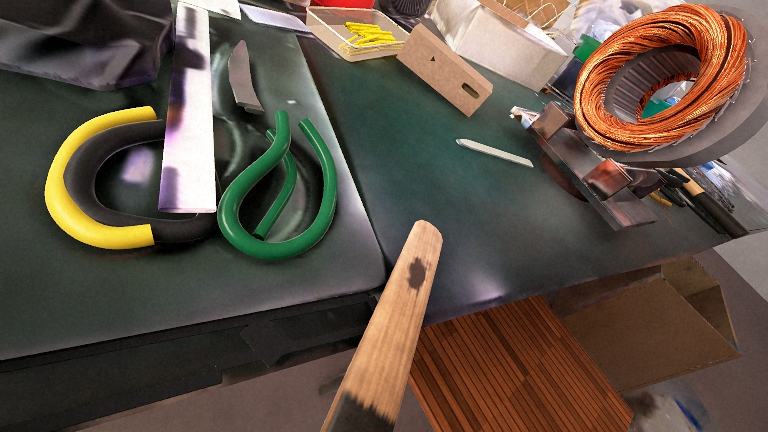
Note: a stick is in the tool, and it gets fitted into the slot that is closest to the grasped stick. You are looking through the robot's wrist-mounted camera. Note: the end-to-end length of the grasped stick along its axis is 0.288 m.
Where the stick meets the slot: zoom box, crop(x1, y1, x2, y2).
crop(250, 30, 620, 400)
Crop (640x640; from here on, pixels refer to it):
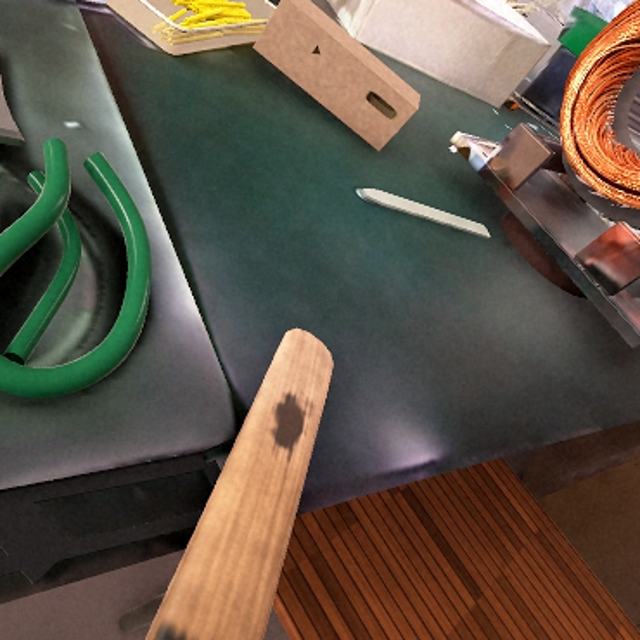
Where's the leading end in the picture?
(313, 338)
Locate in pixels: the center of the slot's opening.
(381, 105)
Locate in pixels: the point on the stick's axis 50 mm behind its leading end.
(274, 447)
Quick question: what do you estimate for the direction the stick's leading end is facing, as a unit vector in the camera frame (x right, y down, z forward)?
[0.35, -0.66, 0.67]
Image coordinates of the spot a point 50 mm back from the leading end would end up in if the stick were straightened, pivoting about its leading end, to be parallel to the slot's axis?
(282, 443)
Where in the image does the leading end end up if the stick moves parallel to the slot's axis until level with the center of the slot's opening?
(377, 122)
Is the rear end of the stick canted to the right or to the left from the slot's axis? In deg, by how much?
left, 2.3°
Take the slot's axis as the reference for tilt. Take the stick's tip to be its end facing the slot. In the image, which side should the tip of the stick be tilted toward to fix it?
Left
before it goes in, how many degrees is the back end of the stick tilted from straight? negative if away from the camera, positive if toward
-4.1°
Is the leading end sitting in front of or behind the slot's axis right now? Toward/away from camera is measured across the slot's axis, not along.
behind
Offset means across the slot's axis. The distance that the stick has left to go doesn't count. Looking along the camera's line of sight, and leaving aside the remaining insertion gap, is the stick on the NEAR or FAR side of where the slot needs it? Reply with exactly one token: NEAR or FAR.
FAR
